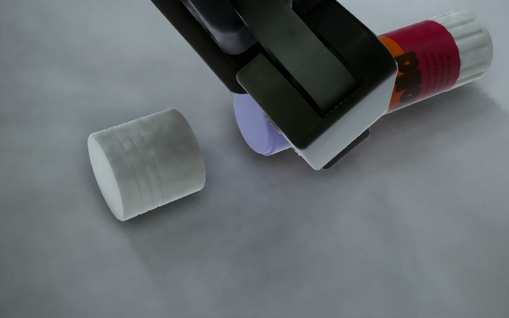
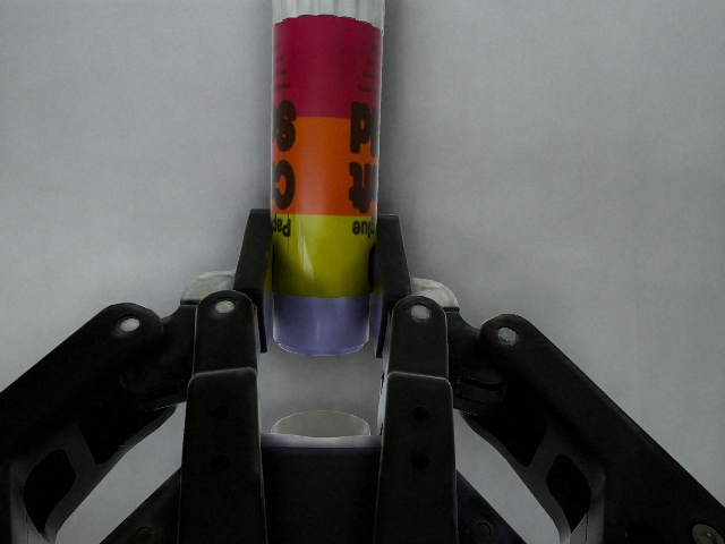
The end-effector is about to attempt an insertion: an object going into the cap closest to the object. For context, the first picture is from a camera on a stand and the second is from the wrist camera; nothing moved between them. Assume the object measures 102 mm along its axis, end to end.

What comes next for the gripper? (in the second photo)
Shift the object 0.0019 m away from the camera. Then slide it straight in.
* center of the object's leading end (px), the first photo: [250, 121]
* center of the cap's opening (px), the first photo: [184, 149]
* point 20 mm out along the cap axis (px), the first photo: [236, 130]
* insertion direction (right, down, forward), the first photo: [-0.85, 0.33, -0.41]
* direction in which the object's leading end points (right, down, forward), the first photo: [-0.86, 0.33, -0.40]
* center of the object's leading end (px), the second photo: [321, 344]
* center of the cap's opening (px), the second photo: [320, 428]
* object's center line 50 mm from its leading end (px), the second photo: [325, 166]
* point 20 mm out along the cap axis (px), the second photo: [321, 362]
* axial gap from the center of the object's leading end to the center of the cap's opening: 0.0256 m
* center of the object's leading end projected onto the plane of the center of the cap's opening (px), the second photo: [320, 431]
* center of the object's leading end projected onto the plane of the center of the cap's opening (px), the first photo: [184, 145]

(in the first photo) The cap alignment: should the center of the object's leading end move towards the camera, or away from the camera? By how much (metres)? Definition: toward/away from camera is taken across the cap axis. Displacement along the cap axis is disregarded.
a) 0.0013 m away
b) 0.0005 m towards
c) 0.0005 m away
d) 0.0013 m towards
a

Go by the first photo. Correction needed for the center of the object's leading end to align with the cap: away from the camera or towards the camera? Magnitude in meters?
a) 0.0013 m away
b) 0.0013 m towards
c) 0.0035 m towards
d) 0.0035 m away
a

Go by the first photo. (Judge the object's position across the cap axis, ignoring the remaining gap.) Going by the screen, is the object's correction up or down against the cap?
The correction is down on the screen.

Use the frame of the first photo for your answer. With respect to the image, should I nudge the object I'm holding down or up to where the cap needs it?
down
